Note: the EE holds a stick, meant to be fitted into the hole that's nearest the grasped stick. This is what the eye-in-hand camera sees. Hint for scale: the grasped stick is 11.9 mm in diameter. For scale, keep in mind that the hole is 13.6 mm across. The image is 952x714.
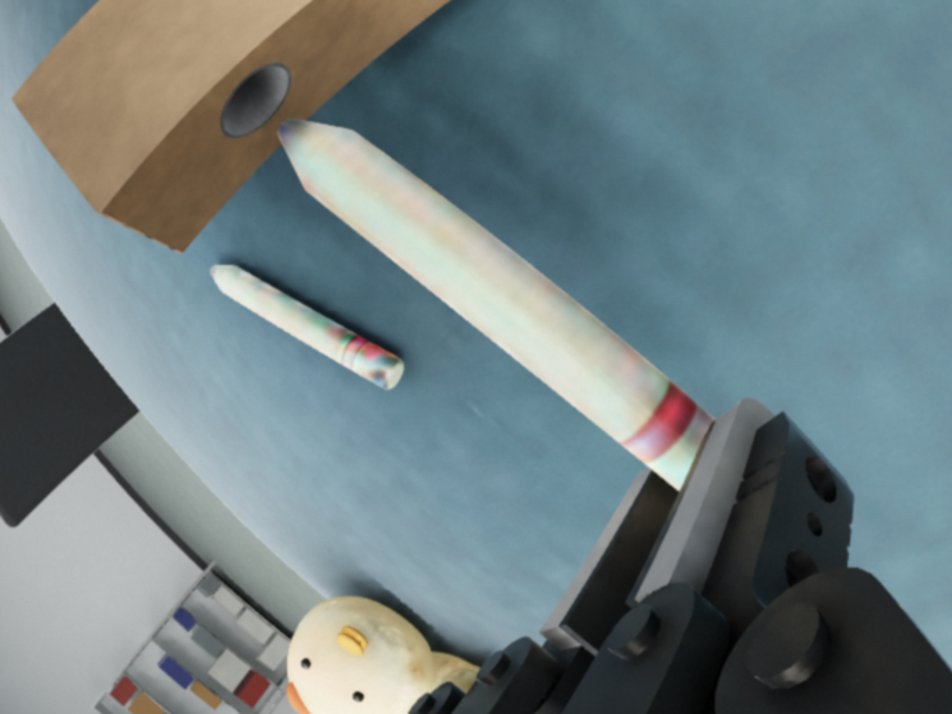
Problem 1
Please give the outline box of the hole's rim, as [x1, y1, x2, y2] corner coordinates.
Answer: [223, 66, 287, 134]

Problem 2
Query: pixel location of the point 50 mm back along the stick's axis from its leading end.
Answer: (524, 313)

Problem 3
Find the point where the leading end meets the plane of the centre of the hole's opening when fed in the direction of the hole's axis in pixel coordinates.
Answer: (262, 106)

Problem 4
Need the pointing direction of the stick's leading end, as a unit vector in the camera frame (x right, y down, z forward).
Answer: [-0.78, -0.63, -0.03]

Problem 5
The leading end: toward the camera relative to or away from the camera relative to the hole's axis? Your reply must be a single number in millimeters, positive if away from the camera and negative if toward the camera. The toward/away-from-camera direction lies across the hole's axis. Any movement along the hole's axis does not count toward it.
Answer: 2.5

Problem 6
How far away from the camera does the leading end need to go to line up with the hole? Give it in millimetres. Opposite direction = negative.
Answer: -2.5

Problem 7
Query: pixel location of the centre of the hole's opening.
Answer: (256, 101)

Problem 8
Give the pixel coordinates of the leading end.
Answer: (285, 127)

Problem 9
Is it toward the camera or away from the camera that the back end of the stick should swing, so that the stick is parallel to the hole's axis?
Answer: away

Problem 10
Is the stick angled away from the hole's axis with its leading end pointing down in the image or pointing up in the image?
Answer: down

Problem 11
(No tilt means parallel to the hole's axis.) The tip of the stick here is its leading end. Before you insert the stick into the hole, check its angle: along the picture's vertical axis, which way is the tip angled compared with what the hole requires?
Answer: Down
